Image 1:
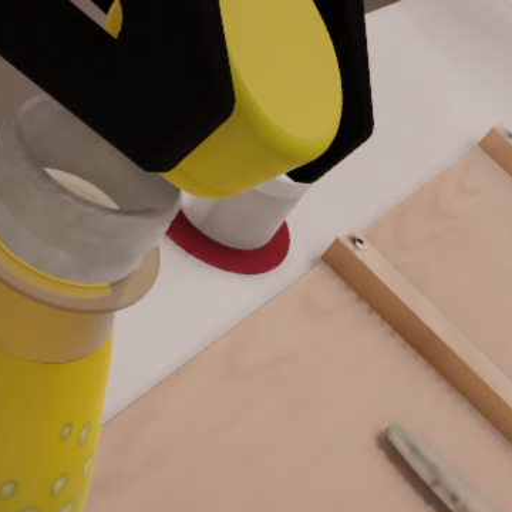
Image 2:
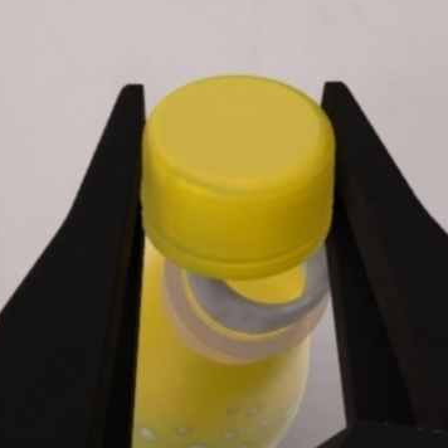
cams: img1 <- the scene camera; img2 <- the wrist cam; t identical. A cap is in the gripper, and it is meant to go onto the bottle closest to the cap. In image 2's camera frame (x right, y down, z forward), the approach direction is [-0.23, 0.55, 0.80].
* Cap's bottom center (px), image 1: (184, 94)
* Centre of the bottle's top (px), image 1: (100, 153)
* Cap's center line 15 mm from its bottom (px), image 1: (266, 55)
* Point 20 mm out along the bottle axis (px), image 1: (160, 43)
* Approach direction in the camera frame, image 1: [-0.53, 0.59, 0.60]
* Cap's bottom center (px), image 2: (236, 211)
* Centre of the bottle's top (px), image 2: (268, 240)
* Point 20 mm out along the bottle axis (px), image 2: (298, 199)
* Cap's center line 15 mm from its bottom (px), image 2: (239, 138)
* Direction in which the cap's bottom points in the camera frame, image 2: [-0.05, 0.87, 0.48]
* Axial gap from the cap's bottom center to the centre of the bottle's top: 1.19 cm
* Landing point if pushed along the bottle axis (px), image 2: (222, 235)
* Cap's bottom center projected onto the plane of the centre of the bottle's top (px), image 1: (149, 154)
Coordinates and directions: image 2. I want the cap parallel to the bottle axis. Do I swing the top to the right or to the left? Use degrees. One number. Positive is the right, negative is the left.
9.4
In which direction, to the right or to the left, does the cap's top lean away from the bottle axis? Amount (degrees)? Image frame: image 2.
Left, 9.4°
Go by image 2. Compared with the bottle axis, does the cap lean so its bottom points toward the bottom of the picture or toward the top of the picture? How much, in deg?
Down, 26.5°
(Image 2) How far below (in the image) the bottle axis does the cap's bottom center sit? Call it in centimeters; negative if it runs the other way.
-0.03
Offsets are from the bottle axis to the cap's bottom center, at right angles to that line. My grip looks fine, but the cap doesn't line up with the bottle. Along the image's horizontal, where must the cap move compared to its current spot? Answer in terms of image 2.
To the right of it.
